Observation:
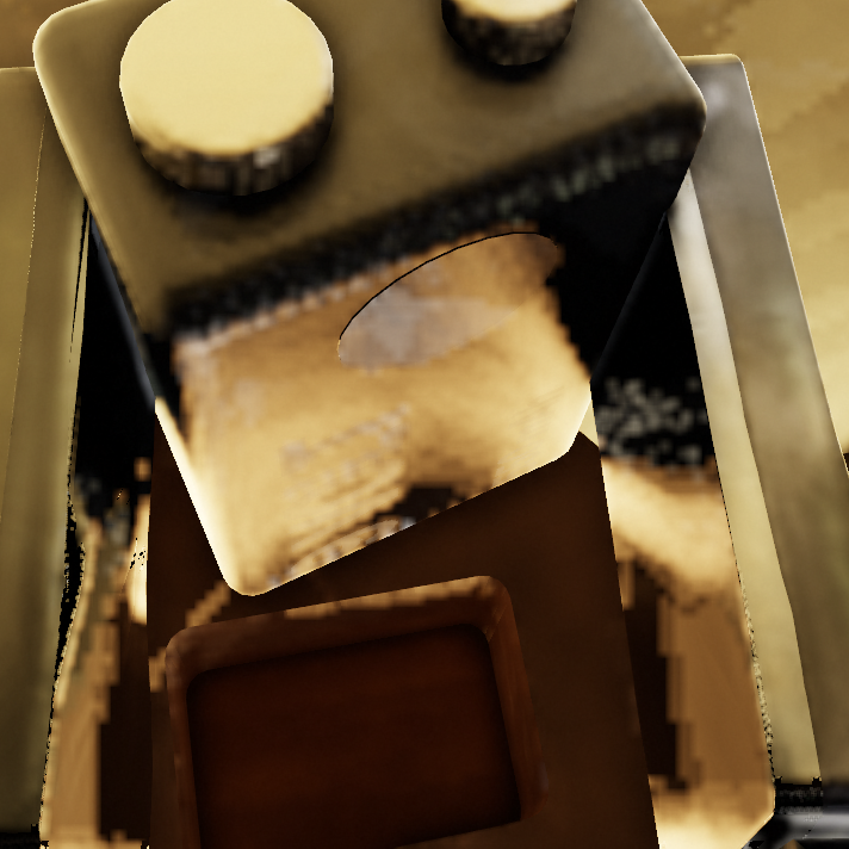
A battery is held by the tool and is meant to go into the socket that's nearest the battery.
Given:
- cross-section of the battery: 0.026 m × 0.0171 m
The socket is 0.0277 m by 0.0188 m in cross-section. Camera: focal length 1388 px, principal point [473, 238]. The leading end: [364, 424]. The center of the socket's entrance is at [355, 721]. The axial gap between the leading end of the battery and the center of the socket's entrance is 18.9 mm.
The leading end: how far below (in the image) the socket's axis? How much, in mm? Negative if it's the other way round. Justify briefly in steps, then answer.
Leading end at [364, 424], socket at [355, 721]
Gap along the axis ≈ 18.9 mm
Pushed straight in, it lands at [359, 502]
Its miss has a component of 218.5 px toward the top of the picture
Scale that way ≈ 12.59 px/mm
Offset = 218.5 / 12.59 = 17.4 mm
Final answer: -17.4
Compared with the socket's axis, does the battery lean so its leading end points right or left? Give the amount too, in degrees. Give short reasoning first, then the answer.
Leading end at [364, 424]
30 mm back along its center line: [369, 224]
If it were straight, that would be at [376, 225]
The difference has a component of 6.9 px left
At about 19.25 px/mm, that's 6.9 / 19.25 = 0.4 mm
Its back end leans asin(0.4 / 30) = 1° that way, so its leading end points right
Final answer: 1° right
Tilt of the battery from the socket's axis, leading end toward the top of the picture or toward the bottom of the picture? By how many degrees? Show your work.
Leading end at [364, 424]
30 mm back along its center line: [369, 224]
If it were straight, that would be at [376, 225]
The difference has a component of 0.7 px toward the top of the picture
At about 16.93 px/mm, that's 0.7 / 16.93 = 0.0 mm
Its back end leans asin(0.0 / 30) = 0° that way
Final answer: 0°
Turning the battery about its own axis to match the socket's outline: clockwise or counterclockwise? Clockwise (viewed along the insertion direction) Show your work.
Across its leading end, its midline runs from [192, 498] to [524, 355]
Matched to the socket, that would run from [180, 453] to [540, 396]
So it's rolled about 15° counterclockwise
Final answer: clockwise
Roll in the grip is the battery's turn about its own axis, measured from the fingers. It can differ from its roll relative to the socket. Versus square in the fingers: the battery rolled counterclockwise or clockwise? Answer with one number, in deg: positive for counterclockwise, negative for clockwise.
22
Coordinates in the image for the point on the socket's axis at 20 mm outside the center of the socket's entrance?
[360, 673]
